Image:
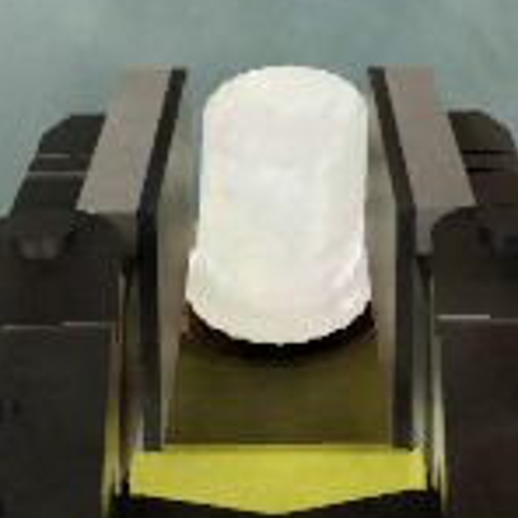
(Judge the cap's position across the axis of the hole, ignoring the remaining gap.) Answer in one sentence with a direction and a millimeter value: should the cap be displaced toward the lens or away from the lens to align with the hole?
It should be displaced 3.1 mm away from the lens.
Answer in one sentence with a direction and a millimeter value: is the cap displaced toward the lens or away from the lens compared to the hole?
It is displaced 3.1 mm toward the lens.
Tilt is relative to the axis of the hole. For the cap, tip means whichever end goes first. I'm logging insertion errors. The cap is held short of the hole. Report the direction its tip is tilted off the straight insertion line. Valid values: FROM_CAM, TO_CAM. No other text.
FROM_CAM
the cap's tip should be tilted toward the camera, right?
yes
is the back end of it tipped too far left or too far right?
right
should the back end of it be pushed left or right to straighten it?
left
